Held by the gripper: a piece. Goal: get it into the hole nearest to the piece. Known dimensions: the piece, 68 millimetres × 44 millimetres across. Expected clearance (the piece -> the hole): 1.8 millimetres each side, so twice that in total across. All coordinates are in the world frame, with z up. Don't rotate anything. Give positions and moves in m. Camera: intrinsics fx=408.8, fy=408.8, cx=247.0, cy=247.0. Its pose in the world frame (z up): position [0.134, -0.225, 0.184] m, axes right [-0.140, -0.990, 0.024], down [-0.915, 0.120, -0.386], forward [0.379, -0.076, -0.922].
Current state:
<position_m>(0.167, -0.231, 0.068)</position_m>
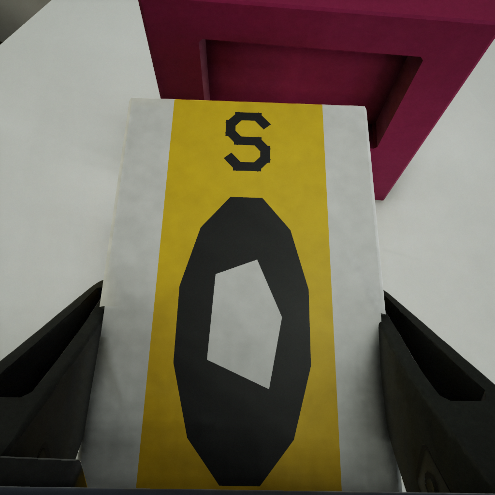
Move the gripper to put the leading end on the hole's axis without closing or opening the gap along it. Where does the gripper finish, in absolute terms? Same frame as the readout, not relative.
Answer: (0.163, -0.249, 0.063)
